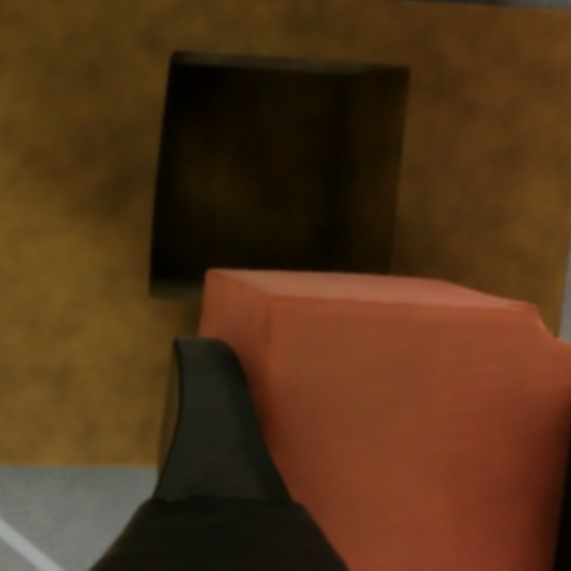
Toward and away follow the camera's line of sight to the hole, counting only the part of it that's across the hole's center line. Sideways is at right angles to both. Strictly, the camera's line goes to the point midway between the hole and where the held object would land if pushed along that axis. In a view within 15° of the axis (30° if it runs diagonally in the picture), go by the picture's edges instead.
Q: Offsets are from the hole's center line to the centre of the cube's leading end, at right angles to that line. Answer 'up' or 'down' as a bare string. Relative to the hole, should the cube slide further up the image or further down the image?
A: up

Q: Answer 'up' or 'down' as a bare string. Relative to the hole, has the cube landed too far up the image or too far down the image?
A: down

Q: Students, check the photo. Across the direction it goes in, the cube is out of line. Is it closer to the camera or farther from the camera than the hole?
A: Farther

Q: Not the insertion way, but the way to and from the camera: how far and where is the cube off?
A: 15 mm too far from the camera

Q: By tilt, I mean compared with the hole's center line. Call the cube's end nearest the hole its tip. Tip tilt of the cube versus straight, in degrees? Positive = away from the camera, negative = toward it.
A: +6°
